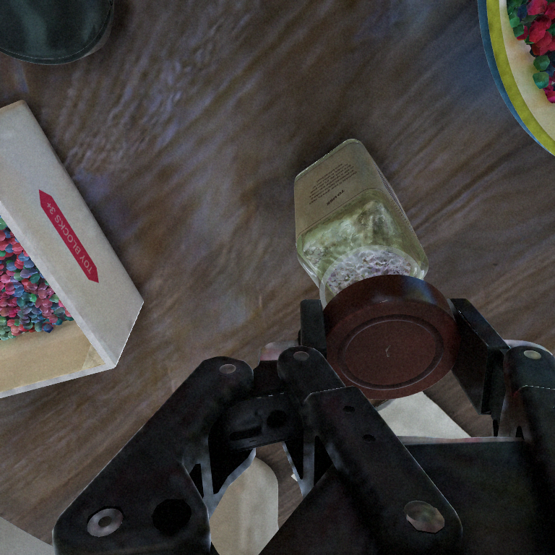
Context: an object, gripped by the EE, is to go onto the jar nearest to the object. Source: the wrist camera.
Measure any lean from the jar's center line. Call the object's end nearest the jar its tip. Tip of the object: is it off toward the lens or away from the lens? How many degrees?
Toward the lens, 4.4°
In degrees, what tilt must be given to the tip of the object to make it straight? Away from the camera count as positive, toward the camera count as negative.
+4.4°
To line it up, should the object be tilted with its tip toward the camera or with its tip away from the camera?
Tilt it 4.4° with its tip away from the camera.
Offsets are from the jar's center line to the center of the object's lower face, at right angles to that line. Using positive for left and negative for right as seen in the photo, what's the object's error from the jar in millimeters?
-0.6 mm
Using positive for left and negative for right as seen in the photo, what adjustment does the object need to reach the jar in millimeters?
+0.6 mm
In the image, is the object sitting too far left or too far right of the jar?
Right
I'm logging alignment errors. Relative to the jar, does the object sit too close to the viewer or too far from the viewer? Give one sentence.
It sits too far from the viewer.
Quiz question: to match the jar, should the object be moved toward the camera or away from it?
Toward it
